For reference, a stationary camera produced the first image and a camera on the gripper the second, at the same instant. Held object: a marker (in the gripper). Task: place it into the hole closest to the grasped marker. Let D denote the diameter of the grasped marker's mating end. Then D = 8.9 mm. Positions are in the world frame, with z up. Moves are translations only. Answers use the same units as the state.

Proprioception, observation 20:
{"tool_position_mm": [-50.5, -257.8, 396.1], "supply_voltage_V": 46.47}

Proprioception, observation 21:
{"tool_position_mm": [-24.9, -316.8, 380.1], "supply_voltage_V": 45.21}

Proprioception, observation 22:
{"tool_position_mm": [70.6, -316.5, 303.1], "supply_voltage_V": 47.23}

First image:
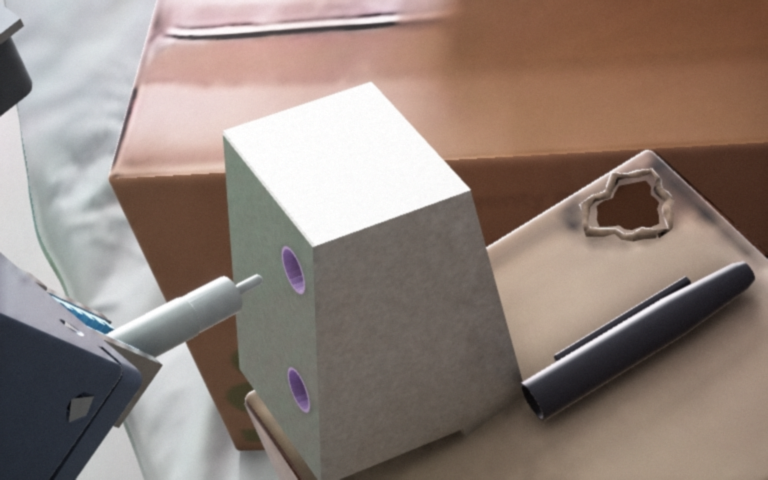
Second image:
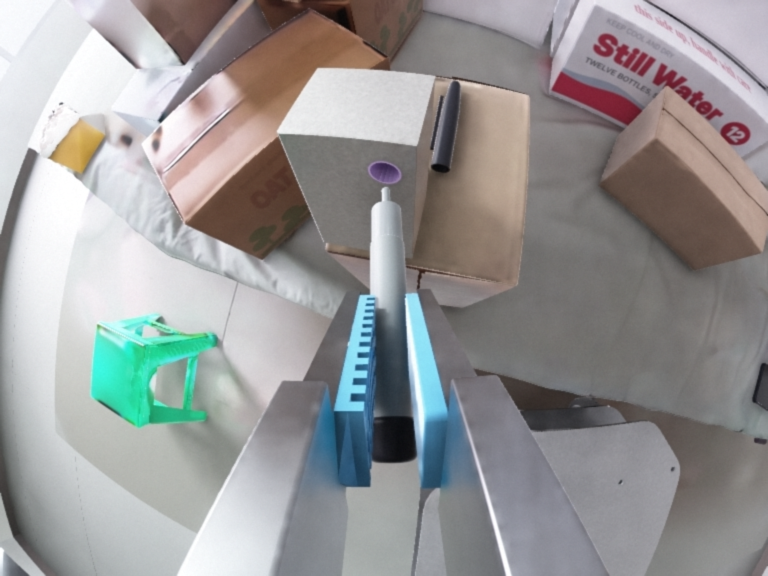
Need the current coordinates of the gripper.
[70.6, -316.5, 303.1]
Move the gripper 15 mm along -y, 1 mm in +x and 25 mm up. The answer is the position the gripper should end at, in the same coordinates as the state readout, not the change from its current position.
[71.6, -331.5, 328.1]
